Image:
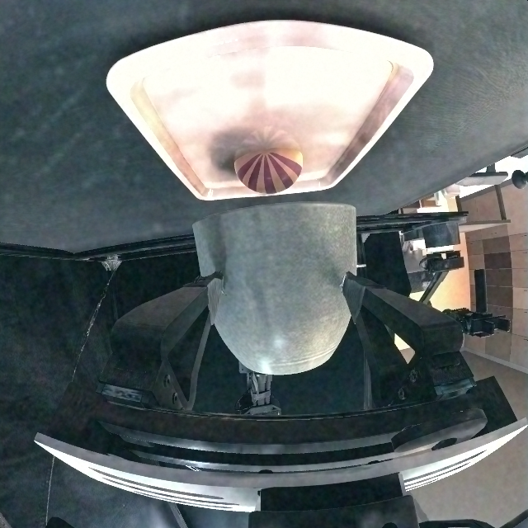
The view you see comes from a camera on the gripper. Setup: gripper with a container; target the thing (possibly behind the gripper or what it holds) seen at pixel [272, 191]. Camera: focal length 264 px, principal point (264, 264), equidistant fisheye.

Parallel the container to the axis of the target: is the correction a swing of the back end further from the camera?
no
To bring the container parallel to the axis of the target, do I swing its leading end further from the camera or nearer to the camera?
further
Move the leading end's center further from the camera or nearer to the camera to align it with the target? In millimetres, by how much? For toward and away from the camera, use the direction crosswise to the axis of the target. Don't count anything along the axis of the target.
Unclear from this view: somewhere between 2.0 mm further and 14.0 mm further. I'd look again from closer, or from another side.
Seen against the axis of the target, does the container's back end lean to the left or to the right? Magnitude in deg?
1 deg left
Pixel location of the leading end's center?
(274, 215)
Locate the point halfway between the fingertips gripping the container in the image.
(284, 278)
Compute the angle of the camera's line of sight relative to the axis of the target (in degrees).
73
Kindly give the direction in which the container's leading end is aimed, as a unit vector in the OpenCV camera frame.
[-0.09, -0.99, -0.06]
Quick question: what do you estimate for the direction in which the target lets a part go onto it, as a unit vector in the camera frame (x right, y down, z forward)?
[-0.11, -0.99, 0.03]
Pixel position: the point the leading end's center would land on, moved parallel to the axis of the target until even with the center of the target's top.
(271, 189)
